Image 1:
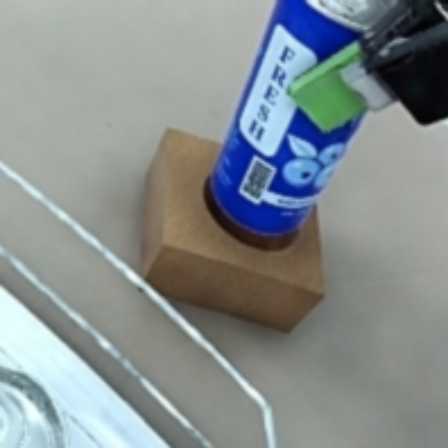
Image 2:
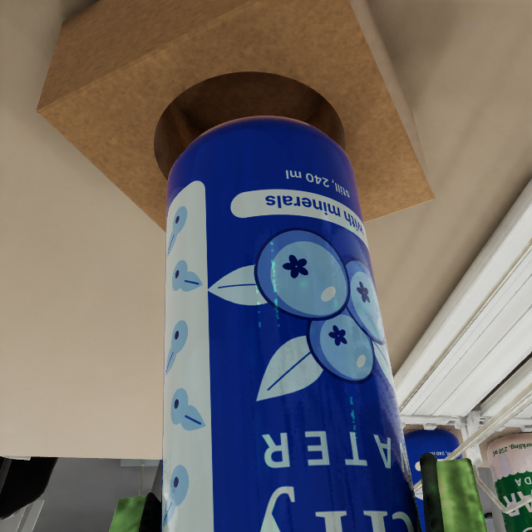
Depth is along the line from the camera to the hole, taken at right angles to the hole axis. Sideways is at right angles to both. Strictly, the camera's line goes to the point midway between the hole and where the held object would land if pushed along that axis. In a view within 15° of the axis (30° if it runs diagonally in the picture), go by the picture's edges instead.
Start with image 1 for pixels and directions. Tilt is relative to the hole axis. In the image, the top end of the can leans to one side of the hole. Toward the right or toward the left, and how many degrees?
Toward the left, 5°
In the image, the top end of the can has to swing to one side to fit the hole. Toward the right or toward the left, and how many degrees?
Toward the right, 5°
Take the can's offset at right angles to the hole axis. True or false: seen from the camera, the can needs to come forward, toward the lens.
False
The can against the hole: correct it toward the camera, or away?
away
